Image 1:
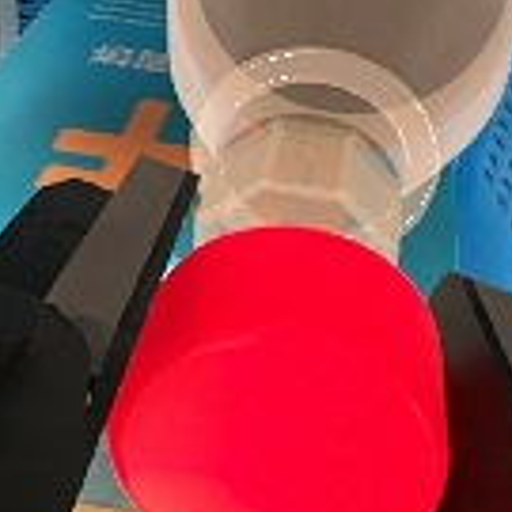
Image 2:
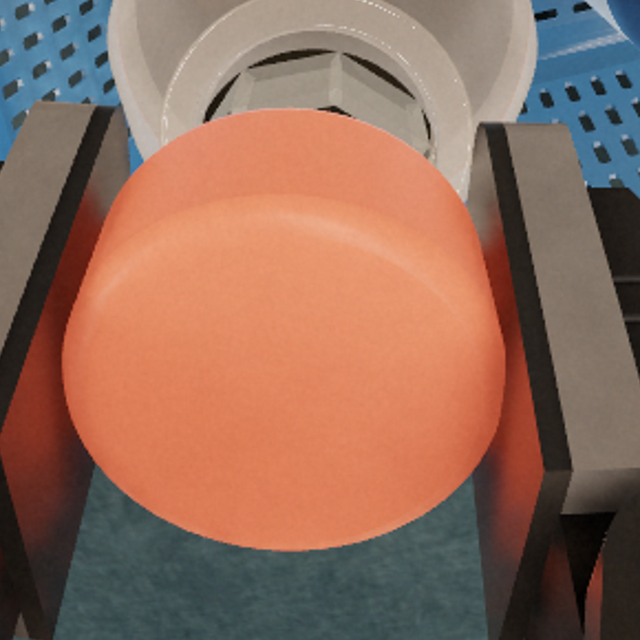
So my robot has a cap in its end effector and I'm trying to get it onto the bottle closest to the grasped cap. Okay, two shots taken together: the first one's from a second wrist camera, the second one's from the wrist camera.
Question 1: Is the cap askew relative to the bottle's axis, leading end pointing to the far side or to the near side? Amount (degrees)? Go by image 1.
6° to the far side
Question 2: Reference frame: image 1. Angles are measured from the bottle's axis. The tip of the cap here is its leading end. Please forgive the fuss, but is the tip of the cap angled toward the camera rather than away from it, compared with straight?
No
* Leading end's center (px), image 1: (291,344)
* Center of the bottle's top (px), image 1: (291,267)
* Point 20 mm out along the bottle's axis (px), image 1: (264,405)
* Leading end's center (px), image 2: (289,274)
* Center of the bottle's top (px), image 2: (312,219)
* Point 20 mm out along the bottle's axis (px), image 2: (307,327)
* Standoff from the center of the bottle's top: 11.3 mm
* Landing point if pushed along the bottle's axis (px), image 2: (295,219)
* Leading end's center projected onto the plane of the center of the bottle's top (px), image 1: (304,272)
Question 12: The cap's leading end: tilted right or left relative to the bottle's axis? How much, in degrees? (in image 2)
1° left
